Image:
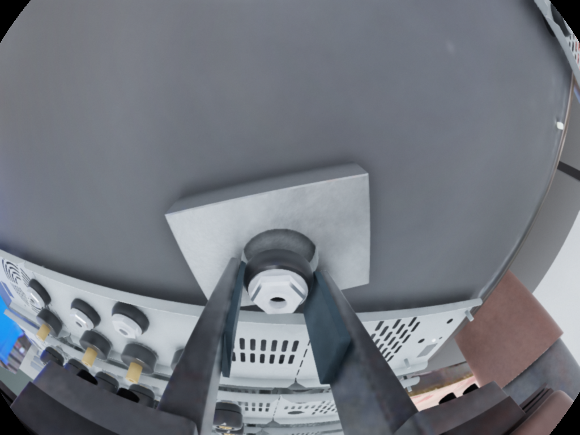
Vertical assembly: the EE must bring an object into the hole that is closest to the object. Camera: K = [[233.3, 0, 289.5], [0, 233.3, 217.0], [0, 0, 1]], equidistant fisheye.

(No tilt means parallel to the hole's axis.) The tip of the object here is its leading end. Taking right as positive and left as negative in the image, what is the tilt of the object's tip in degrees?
2.2°
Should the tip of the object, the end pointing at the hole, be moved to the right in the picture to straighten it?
No
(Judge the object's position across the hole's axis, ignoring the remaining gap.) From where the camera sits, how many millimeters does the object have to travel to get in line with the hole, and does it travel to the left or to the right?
0.9 mm, to the right
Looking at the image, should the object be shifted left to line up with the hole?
No
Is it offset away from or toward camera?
Away
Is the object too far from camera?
Yes
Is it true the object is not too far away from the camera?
No
